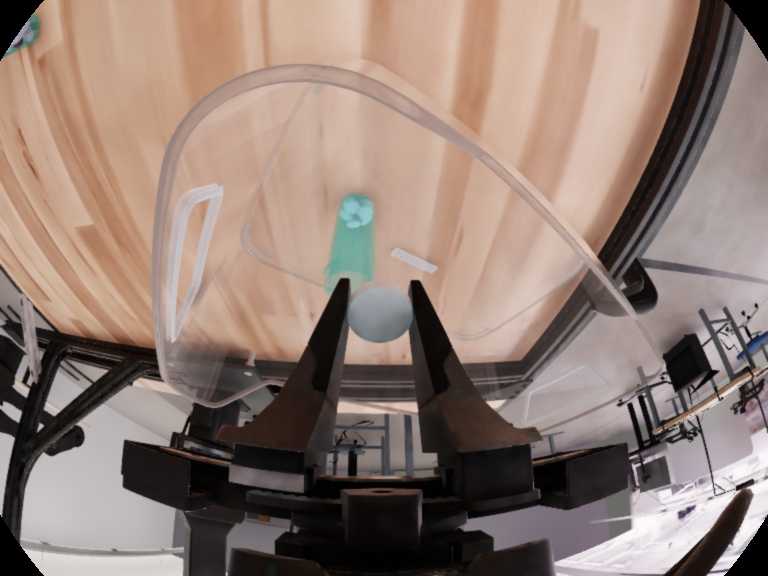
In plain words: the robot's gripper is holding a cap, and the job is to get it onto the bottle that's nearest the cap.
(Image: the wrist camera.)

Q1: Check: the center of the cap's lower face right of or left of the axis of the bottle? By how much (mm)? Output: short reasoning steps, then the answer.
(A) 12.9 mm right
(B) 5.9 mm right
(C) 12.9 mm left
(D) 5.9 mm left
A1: Leading end at (379,308), bottle at (349,288)
Gap along the axis ≈ 11.1 mm
Pushed straight on, it lands at (379,287)
Its miss has a component of 29.7 px right
Scale that way ≈ 2.31 px/mm
Offset = 29.7 / 2.31 = 12.9 mm
Final answer: A

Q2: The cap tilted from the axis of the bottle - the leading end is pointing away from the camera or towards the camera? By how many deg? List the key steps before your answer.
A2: If it were straight, the cap would be seen about 53° from end-on
It's seen about 31° from end-on
Its back end leans 53 - 31 = 22° towards the camera, so its leading end points away from the camera
Final answer: away, 22 deg
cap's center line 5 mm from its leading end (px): (379,314)
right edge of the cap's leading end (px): (411,309)
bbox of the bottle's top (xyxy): [324, 270, 376, 304]
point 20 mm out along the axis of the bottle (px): (347,326)
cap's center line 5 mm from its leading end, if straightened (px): (379,318)
